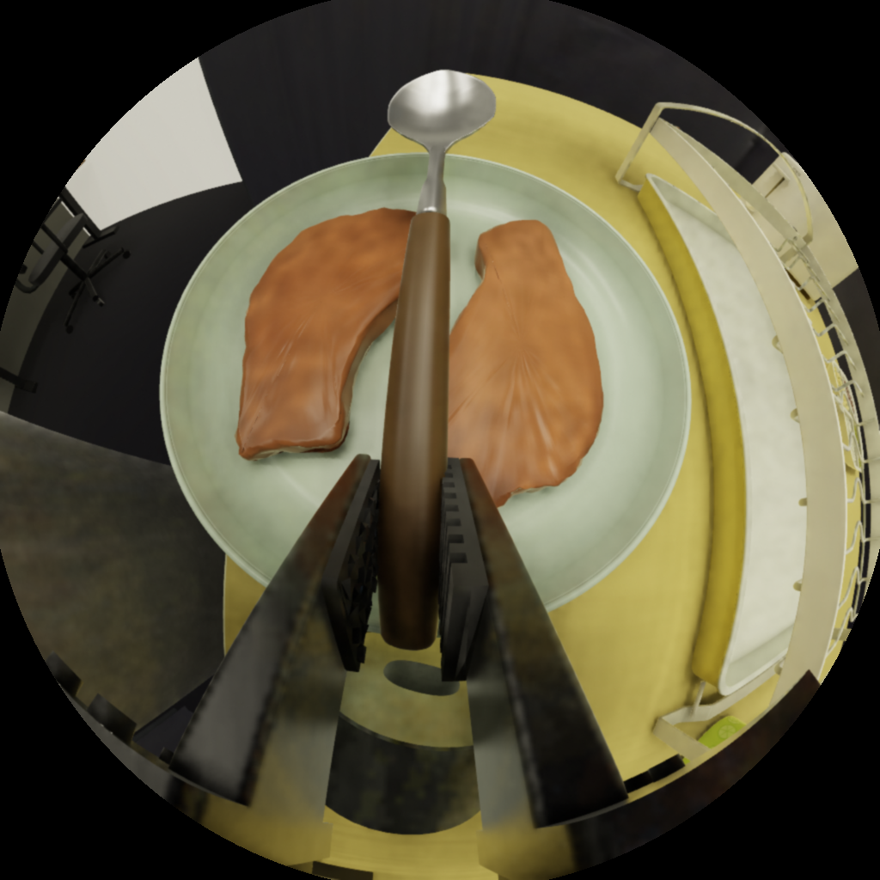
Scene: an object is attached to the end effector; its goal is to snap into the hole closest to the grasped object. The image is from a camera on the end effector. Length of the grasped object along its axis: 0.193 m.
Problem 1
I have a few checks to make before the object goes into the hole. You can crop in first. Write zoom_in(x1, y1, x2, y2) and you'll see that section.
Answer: zoom_in(190, 380, 560, 750)
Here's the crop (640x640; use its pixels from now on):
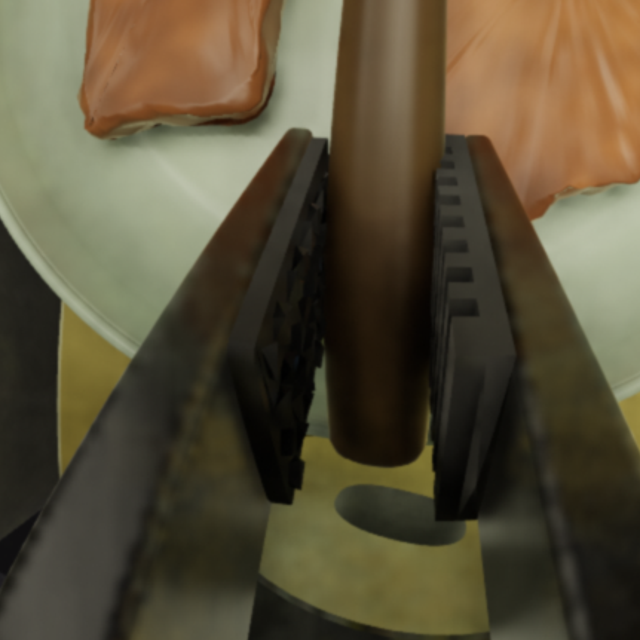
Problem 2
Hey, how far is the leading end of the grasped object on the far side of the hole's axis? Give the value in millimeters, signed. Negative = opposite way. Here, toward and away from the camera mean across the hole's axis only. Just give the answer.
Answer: 1
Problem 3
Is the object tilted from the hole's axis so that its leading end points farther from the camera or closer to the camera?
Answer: farther
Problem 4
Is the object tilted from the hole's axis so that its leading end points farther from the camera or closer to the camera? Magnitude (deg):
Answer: farther, 14°
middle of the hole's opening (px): [401, 513]
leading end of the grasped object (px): [378, 454]
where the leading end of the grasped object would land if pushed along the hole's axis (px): [366, 502]
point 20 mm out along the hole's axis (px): [434, 388]
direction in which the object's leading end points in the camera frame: [-0.05, 1.00, -0.02]
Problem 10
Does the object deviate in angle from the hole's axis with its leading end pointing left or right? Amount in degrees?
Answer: right, 9°
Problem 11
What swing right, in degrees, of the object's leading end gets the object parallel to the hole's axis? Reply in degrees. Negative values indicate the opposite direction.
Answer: -9
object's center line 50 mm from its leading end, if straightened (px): [460, 105]
